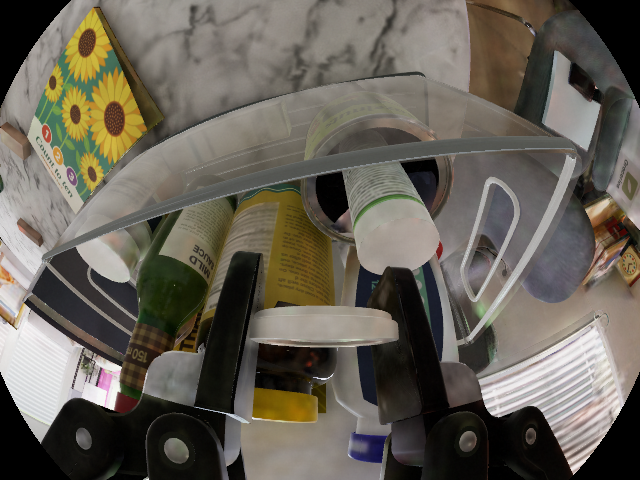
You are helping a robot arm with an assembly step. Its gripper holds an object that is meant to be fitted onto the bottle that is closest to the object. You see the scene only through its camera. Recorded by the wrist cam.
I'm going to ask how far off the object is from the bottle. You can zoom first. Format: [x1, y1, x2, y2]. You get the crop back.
[80, 100, 460, 480]
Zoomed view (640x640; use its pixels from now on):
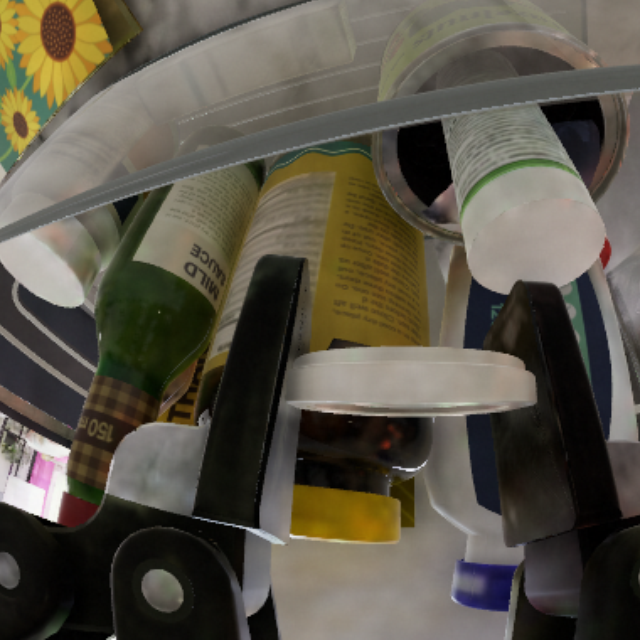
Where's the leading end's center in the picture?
(408, 370)
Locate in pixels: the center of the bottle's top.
(538, 253)
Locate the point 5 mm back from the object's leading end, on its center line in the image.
(408, 405)
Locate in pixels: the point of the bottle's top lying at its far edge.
(538, 295)
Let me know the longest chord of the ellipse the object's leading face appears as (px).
231 px
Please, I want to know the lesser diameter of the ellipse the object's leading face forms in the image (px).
39 px
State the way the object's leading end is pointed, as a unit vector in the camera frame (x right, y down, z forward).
[0.01, -0.88, 0.48]
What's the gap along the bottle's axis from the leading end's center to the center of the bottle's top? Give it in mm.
27 mm
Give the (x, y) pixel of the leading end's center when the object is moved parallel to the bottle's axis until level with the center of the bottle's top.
(405, 231)
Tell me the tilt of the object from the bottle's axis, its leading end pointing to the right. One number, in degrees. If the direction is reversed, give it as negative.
5
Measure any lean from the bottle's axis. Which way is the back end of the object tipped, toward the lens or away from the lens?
Away from the lens
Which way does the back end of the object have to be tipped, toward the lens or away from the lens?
Toward the lens
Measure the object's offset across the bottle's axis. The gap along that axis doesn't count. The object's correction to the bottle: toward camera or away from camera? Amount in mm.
Away from camera, 13 mm.
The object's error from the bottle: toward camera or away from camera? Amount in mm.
Toward camera, 13 mm.
